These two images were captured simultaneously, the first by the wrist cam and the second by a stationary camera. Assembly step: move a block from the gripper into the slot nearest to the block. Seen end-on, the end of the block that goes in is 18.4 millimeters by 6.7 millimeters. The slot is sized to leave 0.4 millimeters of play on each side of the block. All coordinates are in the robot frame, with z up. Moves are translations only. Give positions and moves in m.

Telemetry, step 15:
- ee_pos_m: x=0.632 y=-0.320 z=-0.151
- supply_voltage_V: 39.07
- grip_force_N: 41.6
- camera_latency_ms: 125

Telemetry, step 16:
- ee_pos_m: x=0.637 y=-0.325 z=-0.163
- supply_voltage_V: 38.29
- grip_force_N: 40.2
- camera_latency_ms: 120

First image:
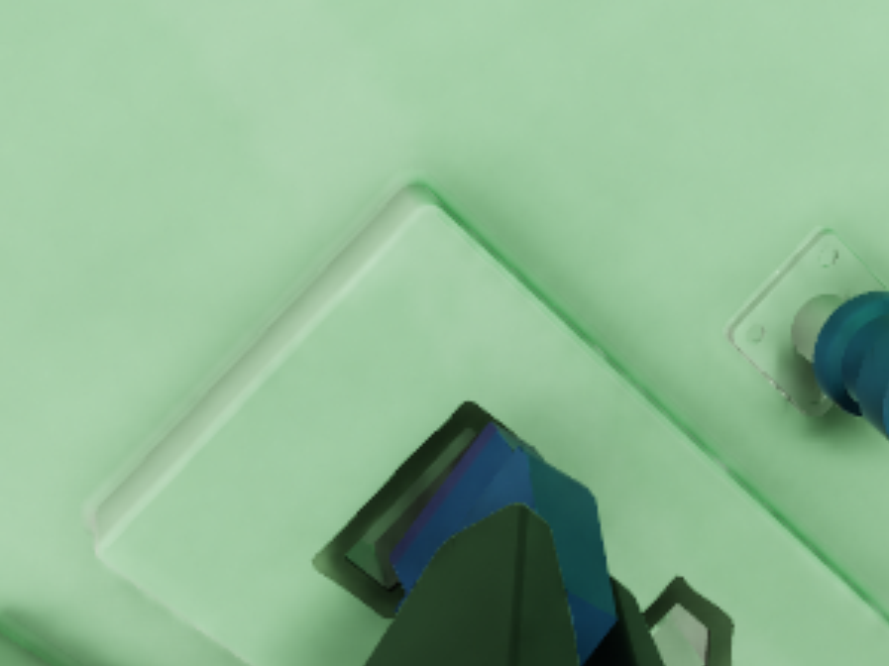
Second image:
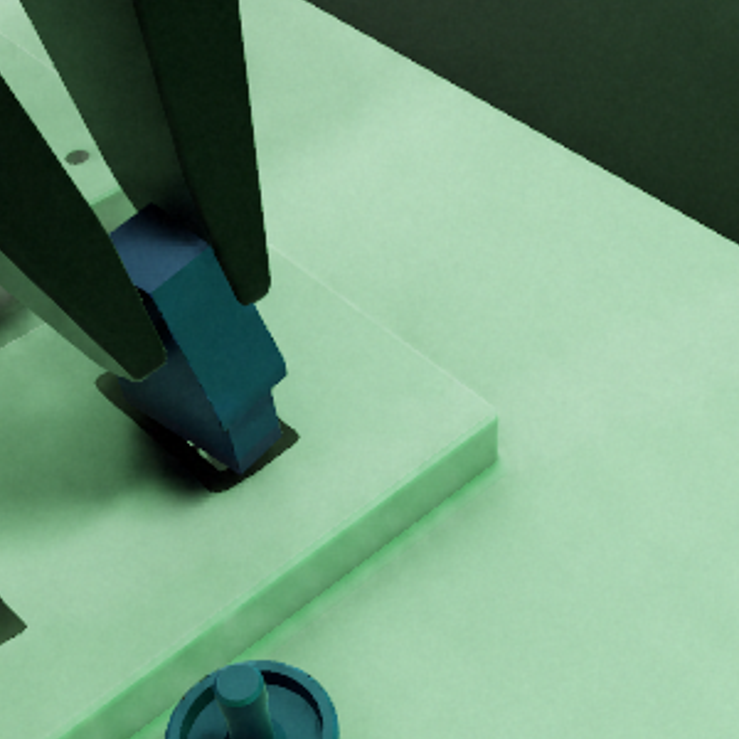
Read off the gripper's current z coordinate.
-0.163 m
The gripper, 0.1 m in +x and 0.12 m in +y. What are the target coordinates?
x=0.737 y=-0.205 z=-0.163
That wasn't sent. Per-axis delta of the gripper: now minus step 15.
x=0.005 y=-0.005 z=-0.012
